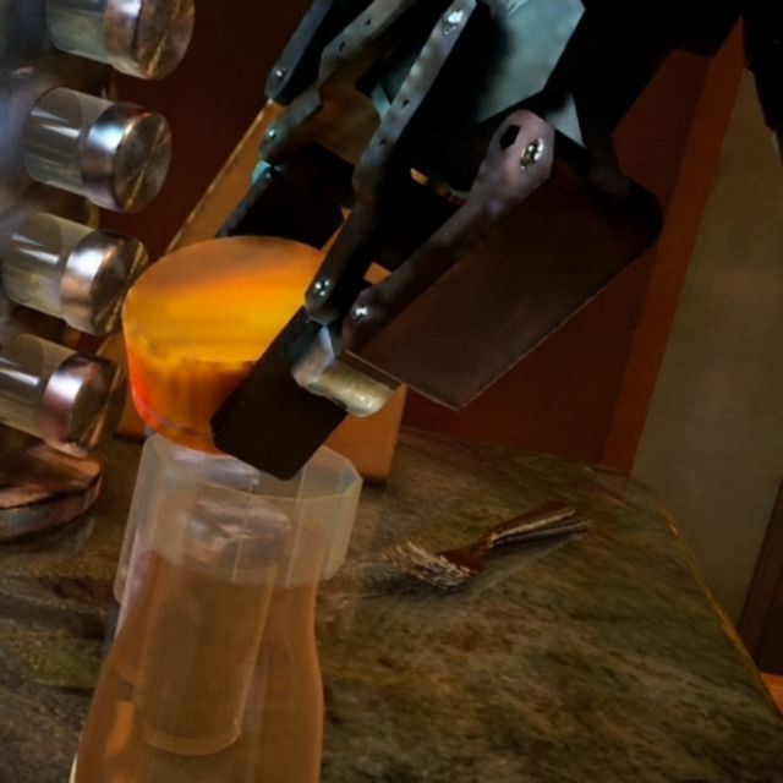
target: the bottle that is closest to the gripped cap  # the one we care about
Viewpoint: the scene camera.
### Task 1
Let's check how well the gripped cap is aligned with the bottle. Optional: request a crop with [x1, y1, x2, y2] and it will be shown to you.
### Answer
[20, 250, 480, 710]
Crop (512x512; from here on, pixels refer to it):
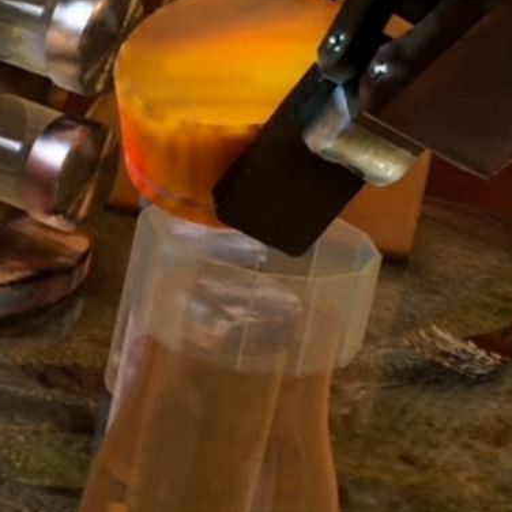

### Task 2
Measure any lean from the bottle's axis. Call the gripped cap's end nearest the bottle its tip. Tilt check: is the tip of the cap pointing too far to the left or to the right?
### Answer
right

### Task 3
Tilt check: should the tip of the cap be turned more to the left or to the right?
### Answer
left

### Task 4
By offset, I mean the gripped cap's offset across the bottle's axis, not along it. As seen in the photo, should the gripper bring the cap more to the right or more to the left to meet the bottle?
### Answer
It should bring it more to the right.

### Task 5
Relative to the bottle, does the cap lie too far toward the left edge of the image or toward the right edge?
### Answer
It lies too far toward the left edge.

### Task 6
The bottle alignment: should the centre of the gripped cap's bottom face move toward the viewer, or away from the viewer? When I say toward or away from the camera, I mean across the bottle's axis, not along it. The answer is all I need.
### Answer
Toward

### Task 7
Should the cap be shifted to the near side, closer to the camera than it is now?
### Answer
Yes

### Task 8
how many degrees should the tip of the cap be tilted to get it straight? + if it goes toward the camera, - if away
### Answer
+20.0°

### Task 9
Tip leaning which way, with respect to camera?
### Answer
Away from the camera.

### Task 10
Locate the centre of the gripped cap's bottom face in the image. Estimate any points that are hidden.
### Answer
[255, 149]

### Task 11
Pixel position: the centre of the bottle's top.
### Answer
[264, 232]

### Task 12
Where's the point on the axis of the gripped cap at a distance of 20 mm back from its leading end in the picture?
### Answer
[246, 67]

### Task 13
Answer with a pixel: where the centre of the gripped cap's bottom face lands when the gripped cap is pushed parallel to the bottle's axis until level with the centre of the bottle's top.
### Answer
[242, 210]

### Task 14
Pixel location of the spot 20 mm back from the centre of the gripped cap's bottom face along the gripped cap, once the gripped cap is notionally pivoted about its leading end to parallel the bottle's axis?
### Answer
[274, 56]
